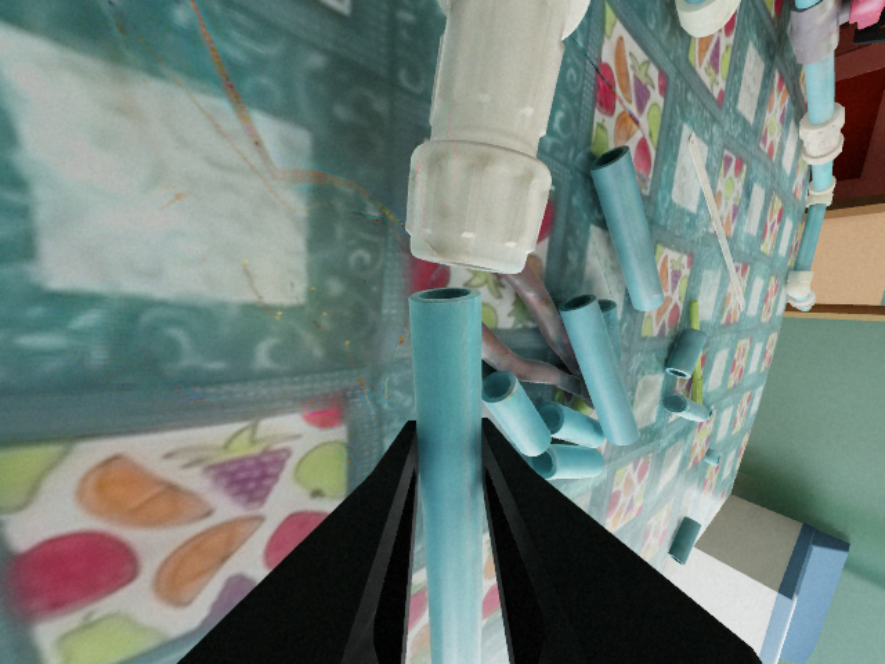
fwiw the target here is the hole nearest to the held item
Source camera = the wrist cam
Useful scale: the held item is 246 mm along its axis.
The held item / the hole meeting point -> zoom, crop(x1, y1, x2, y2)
crop(200, 190, 600, 590)
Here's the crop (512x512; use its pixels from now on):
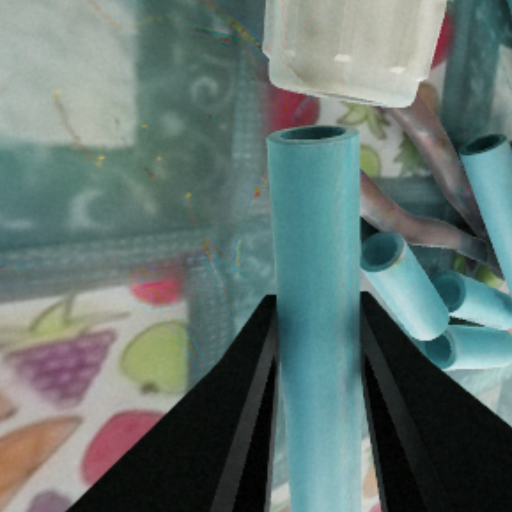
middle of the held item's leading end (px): (313, 130)
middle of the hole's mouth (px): (340, 97)
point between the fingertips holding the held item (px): (317, 310)
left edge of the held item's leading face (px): (266, 131)
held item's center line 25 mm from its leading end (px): (316, 232)
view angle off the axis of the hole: 87°
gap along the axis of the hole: 8.6 mm
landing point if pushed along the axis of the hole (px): (319, 91)
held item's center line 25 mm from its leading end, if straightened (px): (295, 235)
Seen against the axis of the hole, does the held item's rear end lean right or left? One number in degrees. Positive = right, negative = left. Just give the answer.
11
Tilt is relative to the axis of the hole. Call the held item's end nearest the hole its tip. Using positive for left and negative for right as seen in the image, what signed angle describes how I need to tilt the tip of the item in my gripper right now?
-11°
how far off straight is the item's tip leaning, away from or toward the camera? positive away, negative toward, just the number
-7°
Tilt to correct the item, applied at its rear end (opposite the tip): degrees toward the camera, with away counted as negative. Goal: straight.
7°
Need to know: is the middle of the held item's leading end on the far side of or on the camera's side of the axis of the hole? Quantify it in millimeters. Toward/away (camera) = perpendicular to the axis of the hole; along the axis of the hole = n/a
Can't tell exactly from this view: somewhere between 26.0 mm to the camera's side and 4.0 mm to the far side. A closer look or another angle would help.
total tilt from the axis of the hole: 13°
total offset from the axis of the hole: 10.2 mm
